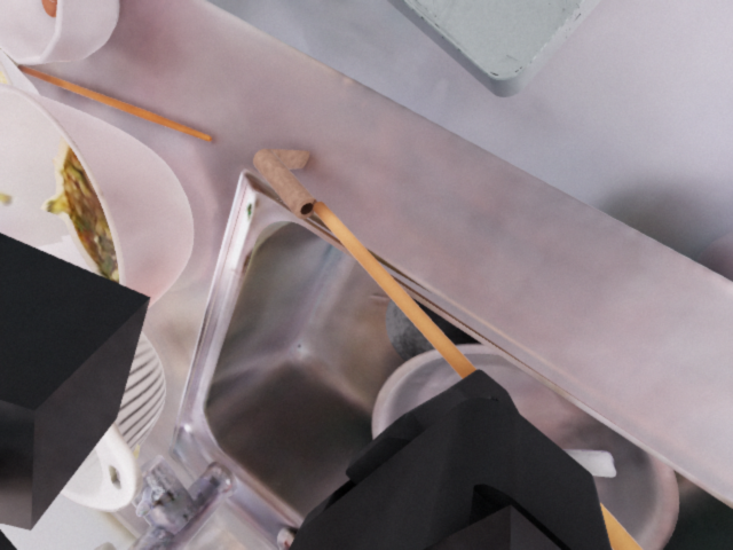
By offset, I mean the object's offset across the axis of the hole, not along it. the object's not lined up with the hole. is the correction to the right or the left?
to the left
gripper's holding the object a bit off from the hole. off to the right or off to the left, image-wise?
to the right
